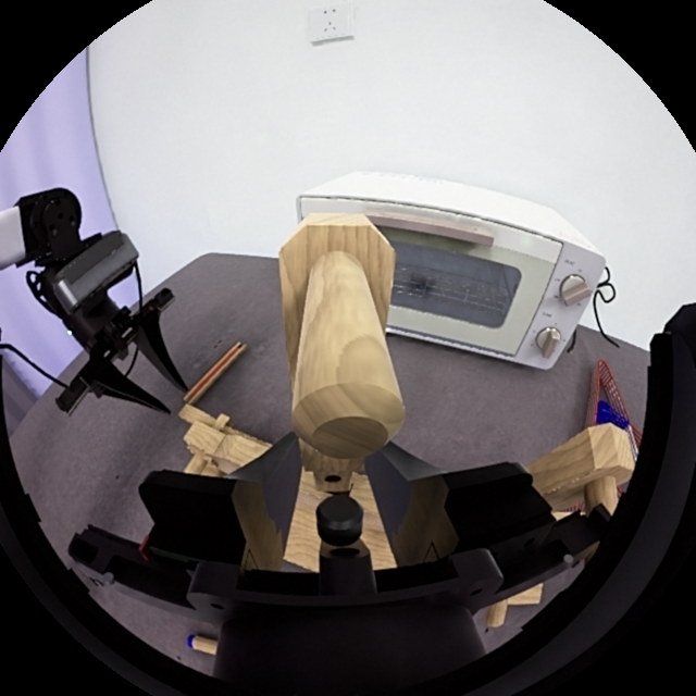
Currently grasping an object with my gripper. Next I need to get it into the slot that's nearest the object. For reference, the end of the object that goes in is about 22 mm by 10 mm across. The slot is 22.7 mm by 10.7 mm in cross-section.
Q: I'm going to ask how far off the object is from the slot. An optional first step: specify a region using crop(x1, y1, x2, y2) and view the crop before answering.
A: crop(290, 400, 410, 520)
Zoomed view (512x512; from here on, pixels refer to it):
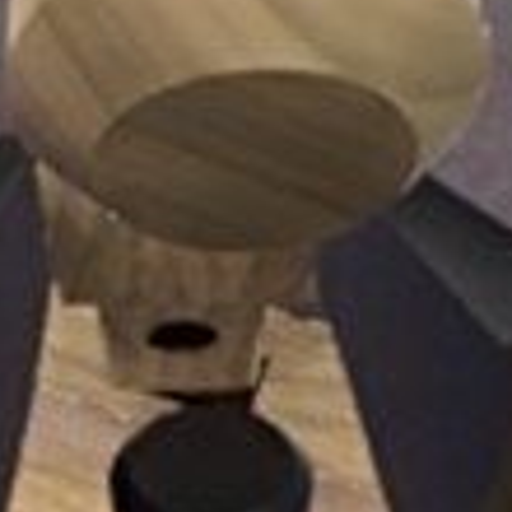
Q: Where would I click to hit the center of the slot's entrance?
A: x=186, y=369
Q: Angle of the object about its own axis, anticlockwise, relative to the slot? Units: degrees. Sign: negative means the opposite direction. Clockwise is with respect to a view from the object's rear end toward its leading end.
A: +21.9
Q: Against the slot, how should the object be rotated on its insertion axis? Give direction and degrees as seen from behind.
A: Clockwise 21.9°
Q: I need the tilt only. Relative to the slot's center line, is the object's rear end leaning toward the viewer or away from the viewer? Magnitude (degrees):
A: away, 6.6 deg
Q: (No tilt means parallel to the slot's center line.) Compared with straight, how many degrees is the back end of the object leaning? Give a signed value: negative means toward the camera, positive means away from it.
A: +6.6°
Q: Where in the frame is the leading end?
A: x=181, y=362
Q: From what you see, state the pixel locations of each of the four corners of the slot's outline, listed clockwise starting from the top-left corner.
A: x=131, y=316, x=267, y=359, x=244, y=422, x=105, y=377
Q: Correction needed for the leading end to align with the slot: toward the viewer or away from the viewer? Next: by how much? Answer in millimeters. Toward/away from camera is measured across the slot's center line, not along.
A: away, 2.7 mm
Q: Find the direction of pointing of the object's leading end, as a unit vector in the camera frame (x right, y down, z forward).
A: [-0.05, 0.80, 0.60]
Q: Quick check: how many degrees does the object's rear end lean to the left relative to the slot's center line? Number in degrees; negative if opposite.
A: -4.7
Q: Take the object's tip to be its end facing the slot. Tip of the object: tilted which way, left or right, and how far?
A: 4.7° to the left
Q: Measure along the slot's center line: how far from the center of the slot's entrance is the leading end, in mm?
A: Can't tell exactly at this size: about 0 to 17 mm. A closer look would help.
